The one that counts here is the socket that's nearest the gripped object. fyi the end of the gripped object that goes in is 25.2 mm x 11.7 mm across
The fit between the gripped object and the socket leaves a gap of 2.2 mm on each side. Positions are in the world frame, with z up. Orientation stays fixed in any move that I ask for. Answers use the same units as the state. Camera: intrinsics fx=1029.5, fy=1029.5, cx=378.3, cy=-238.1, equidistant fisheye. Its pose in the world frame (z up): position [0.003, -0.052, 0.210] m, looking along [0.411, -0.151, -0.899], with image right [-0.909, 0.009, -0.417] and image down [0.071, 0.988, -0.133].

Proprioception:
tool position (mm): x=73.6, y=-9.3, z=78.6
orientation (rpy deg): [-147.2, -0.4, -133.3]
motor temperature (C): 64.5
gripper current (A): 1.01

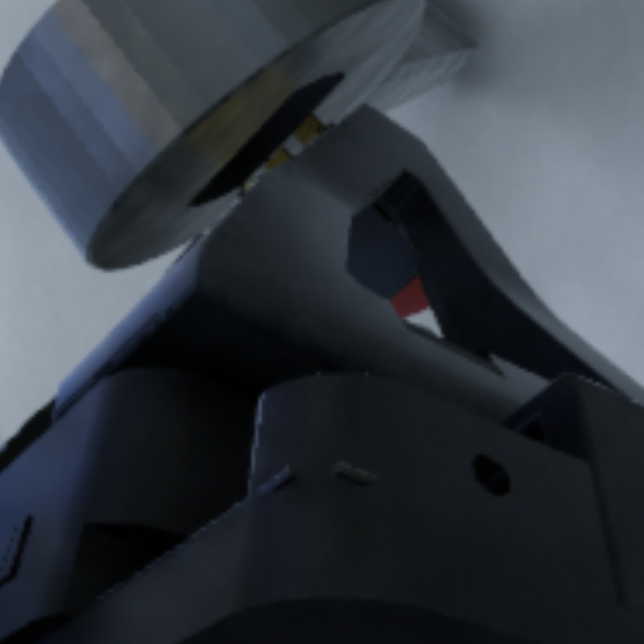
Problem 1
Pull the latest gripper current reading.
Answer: 1.01 A
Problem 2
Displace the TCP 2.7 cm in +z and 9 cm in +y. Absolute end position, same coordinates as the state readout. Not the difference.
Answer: x=73.6, y=80.7, z=105.6
